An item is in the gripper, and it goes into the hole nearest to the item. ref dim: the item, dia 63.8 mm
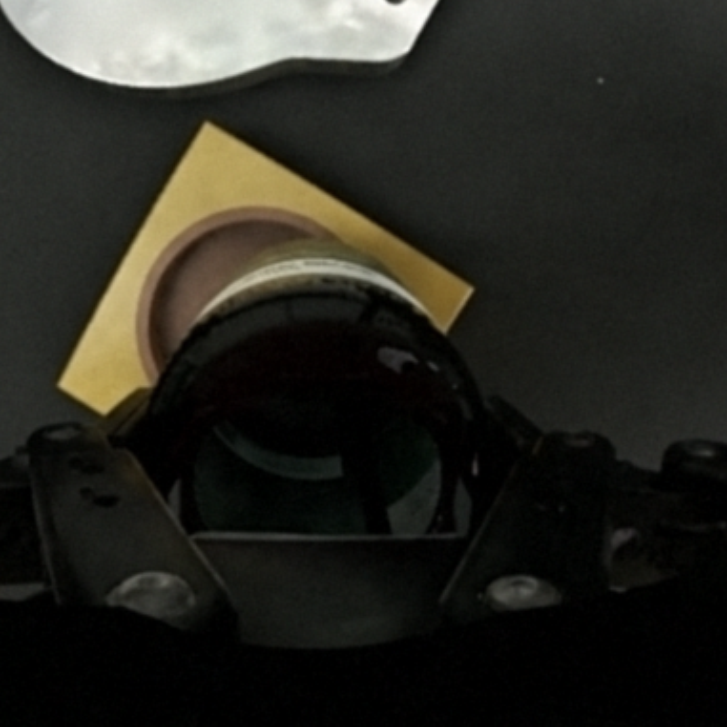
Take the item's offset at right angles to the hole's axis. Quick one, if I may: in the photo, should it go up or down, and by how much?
Up, 4 mm
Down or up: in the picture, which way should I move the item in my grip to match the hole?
up
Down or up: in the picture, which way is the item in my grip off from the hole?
down
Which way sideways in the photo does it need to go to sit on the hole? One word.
left
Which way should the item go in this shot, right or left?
It should go left.
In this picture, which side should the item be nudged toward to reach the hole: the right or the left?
It should be nudged toward the left.
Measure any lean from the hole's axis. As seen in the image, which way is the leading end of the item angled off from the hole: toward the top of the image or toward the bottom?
top
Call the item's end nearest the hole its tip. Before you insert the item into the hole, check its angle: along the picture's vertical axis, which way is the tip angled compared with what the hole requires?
Up
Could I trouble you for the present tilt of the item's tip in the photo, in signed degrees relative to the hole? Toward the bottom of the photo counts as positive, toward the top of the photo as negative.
-5°
